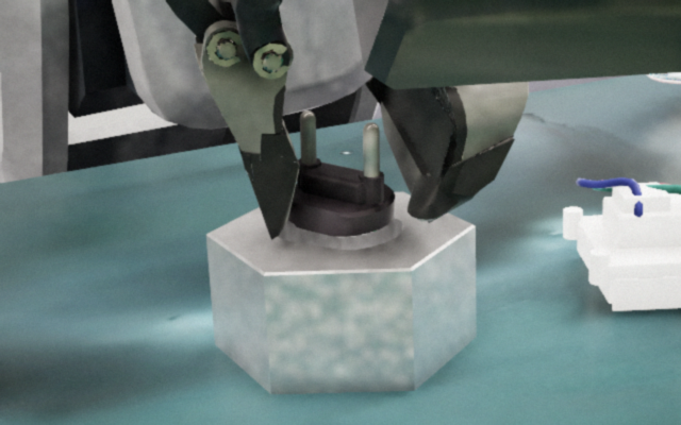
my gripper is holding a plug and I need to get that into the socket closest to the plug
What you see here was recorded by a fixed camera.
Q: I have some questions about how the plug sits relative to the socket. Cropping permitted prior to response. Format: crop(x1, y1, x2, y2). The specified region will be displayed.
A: crop(220, 50, 480, 310)
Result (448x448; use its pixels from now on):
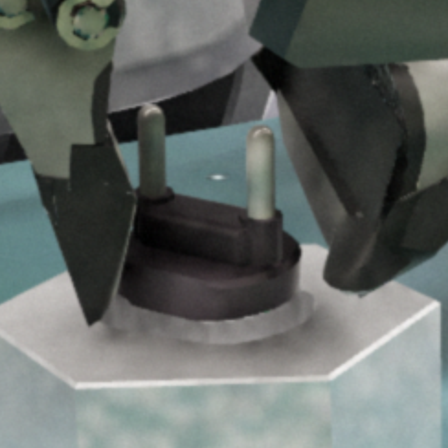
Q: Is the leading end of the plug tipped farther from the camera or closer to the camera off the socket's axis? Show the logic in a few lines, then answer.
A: If it were straight, the plug would be seen about 71° from end-on
It's seen about 66° from end-on
Its upper end leans 71 - 66 = 5° closer to the camera, so its leading end points farther from the camera
So: farther
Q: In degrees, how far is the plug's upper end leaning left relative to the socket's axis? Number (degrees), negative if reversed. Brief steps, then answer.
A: Leading end at [207, 287]
20 mm back along its center line: [205, 165]
If it were straight, that would be at [201, 162]
The difference has a component of 3.5 px right
At about 6.67 px/mm, that's 3.5 / 6.67 = 0.5 mm
Its upper end leans asin(0.5 / 20) = 1° that way, so its leading end points left
So: -1
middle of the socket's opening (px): [206, 307]
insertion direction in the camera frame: [0.04, 0.95, 0.32]
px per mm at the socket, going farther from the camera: 2.1
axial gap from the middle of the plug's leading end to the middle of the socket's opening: 3.3 mm
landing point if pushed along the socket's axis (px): [208, 307]
